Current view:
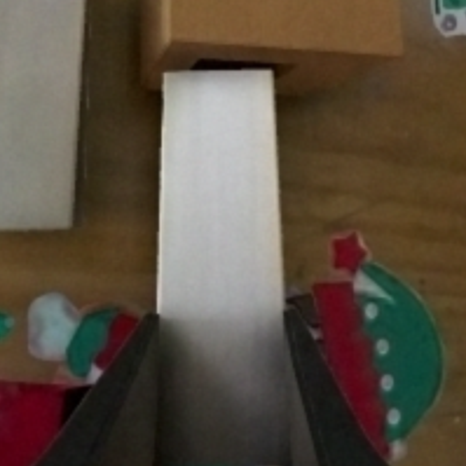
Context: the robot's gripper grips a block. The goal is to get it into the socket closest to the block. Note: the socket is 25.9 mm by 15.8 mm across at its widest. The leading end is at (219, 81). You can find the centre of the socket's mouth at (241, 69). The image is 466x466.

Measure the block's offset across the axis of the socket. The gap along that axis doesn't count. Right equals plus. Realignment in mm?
6 mm

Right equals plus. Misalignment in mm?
-6 mm

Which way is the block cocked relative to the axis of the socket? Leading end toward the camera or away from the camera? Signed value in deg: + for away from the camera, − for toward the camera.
9

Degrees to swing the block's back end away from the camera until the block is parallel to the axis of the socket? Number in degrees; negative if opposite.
9

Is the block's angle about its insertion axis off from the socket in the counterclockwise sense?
Yes.

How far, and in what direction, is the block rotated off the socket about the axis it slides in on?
17 degrees counterclockwise

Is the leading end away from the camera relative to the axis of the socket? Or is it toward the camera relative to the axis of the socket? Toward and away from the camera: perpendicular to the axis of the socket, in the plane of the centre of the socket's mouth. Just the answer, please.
toward
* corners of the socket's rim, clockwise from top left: (199, 58), (301, 64), (277, 79), (185, 74)
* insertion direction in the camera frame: [-0.03, -0.98, 0.19]
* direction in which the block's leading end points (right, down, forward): [-0.03, -0.94, 0.34]
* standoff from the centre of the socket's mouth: 5 mm
